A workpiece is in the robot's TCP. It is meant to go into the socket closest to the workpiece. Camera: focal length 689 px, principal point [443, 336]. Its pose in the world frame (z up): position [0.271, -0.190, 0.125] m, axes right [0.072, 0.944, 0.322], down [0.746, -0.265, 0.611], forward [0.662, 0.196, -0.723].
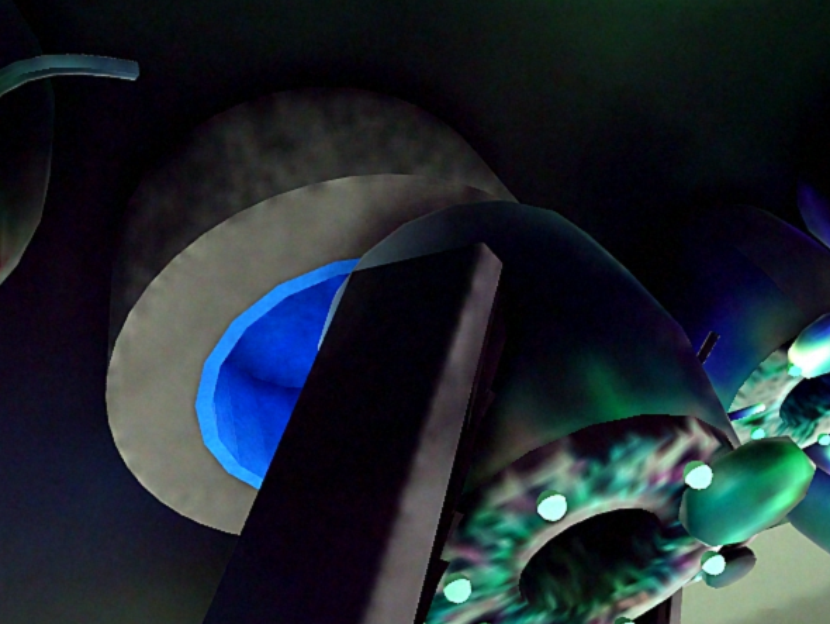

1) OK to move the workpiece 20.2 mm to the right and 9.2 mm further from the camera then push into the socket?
No. That move goes the wrong way. Shift the workpiece 20.2 mm to the left and 9.2 mm further from the camera. Then guide it straight in.
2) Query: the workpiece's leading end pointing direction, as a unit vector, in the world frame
[0.02, 0.02, -1.00]
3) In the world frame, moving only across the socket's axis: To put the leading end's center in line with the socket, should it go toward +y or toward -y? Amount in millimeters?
-y, 17.8 mm
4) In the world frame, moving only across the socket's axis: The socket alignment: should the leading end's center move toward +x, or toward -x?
+x
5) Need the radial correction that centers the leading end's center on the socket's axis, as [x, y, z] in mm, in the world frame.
[13.2, -17.8, 0.0]
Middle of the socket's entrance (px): [366, 393]
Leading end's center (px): [463, 328]
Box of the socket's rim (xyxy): [213, 270, 502, 491]
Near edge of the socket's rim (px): [307, 286]
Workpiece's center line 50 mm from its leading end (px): [605, 585]
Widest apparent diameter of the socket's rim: 299 px
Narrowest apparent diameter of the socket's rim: 210 px
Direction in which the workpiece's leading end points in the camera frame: [-0.30, -0.60, 0.74]
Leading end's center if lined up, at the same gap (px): [373, 411]
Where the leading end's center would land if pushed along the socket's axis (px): [454, 311]
